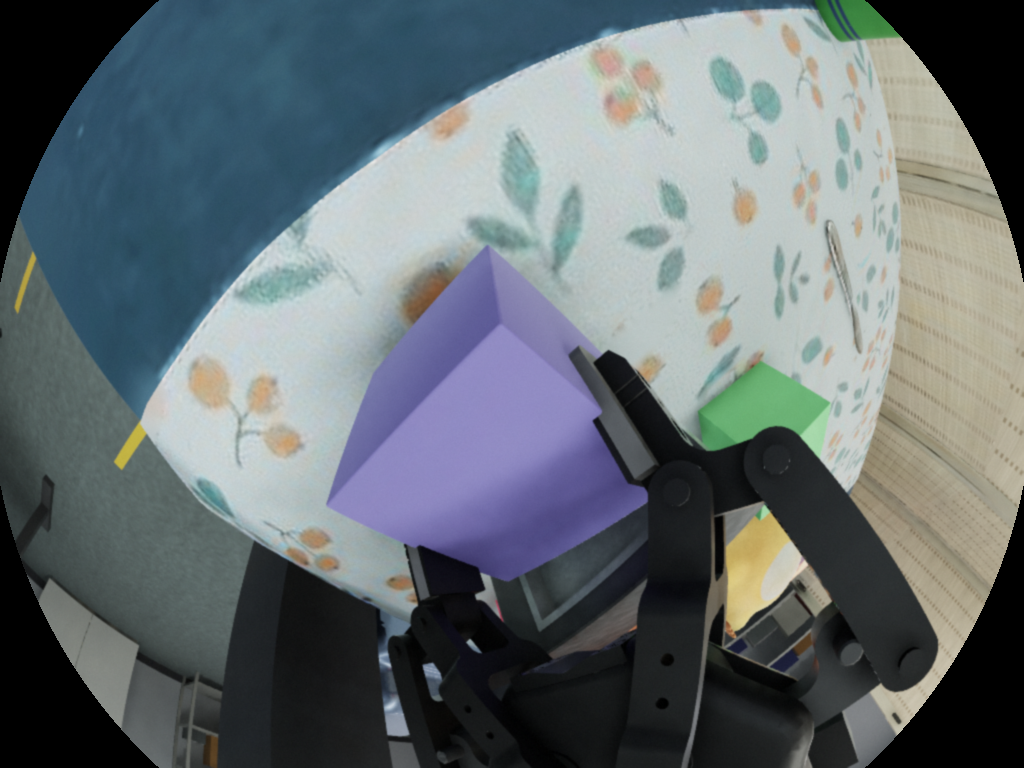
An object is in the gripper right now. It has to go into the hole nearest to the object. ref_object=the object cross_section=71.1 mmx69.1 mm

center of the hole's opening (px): [568, 499]
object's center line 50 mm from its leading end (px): [463, 396]
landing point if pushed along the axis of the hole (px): [582, 473]
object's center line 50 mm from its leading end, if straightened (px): [452, 415]
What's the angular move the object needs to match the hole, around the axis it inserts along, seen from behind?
11.6 degrees counterclockwise
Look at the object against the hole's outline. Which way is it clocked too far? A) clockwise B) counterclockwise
A
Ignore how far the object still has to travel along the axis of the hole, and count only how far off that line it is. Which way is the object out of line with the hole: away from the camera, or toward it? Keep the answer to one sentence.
It is out of line toward the camera.
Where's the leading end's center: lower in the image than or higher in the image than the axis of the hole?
higher
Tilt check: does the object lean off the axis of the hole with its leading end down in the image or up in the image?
down
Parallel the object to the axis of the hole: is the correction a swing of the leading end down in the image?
no
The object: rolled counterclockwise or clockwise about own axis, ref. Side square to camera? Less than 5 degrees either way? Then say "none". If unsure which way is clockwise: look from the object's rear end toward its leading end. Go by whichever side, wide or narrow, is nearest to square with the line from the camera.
clockwise
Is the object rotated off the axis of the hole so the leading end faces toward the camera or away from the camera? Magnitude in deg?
away, 1.5 degrees
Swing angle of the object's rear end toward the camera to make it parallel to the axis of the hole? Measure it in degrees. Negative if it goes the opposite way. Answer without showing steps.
-1.5
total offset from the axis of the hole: 12.3 mm
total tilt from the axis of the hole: 7.8 degrees
